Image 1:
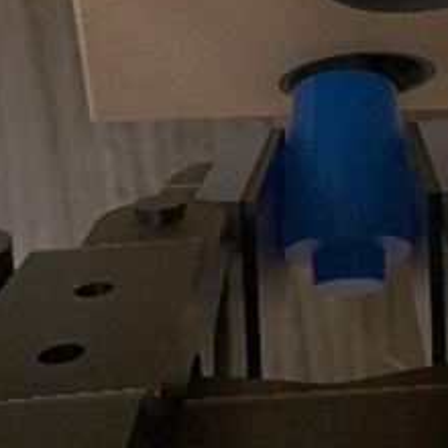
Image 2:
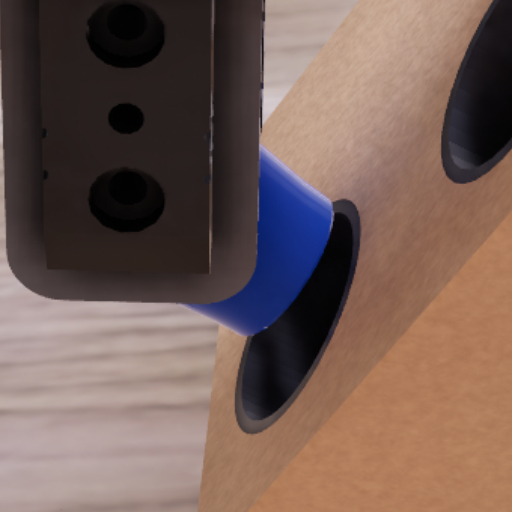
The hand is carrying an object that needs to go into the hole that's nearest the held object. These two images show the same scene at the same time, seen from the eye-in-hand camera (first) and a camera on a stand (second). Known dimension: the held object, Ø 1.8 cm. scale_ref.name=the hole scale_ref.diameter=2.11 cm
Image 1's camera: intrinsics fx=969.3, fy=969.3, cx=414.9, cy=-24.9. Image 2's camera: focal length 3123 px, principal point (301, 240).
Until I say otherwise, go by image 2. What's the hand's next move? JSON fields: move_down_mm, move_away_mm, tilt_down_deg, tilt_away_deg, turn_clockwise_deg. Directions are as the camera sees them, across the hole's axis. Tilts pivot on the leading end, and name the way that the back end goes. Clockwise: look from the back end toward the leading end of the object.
{"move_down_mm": 3.7, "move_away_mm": -0.4, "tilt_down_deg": 8, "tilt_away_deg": 1, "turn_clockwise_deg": 0}
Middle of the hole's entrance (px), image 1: (358, 79)
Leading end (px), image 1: (344, 91)
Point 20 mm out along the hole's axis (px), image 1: (370, 212)
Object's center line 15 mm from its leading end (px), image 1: (346, 190)
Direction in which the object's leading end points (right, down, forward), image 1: [-0.06, -0.85, 0.52]
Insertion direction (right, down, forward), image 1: [-0.11, -0.91, 0.40]
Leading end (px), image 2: (286, 267)
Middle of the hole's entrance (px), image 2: (296, 316)
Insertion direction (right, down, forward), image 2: [0.87, 0.39, 0.30]
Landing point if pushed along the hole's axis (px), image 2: (311, 279)
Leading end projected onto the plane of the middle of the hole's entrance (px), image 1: (343, 74)
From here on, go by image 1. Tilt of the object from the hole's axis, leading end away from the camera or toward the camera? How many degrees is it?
7° away
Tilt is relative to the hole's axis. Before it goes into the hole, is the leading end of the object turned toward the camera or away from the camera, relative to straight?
away
